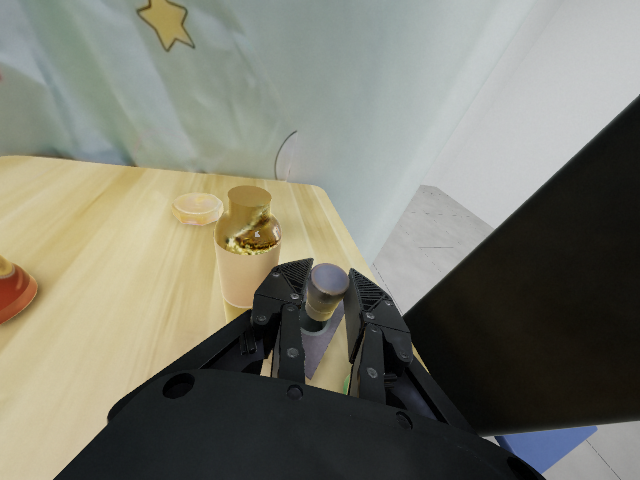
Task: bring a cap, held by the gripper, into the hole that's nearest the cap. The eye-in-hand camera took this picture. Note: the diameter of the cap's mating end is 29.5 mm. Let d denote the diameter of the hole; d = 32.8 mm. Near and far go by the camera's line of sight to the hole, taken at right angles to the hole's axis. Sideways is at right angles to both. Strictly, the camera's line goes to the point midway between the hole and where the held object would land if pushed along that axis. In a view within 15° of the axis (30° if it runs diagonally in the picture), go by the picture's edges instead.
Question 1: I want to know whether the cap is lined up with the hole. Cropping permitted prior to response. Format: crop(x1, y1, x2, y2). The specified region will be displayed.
crop(240, 250, 350, 360)
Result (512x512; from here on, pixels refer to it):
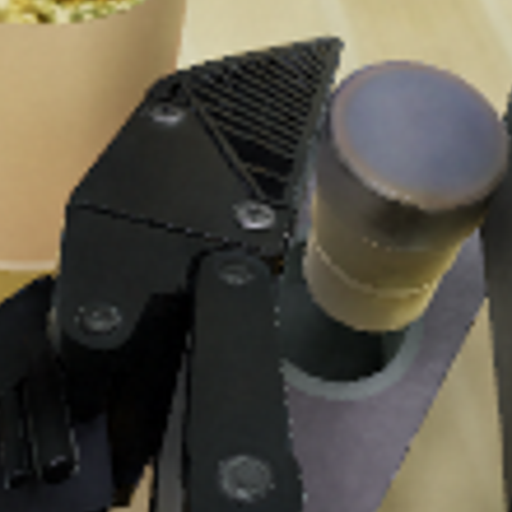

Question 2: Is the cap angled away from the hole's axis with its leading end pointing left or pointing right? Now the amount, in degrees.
Right, 4°

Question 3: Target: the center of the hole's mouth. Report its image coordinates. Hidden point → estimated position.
(335, 305)

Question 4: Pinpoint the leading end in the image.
(368, 270)

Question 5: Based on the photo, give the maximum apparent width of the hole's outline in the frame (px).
155 px

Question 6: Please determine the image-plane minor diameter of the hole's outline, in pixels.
139 px

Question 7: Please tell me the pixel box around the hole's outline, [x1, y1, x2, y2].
[260, 236, 408, 381]

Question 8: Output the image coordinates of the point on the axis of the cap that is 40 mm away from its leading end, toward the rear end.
(411, 143)

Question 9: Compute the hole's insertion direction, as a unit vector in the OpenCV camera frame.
[-0.24, 0.73, 0.63]

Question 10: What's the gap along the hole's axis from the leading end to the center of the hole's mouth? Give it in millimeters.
16.7 mm

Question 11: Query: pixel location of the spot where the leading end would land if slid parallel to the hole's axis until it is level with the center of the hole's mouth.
(350, 309)
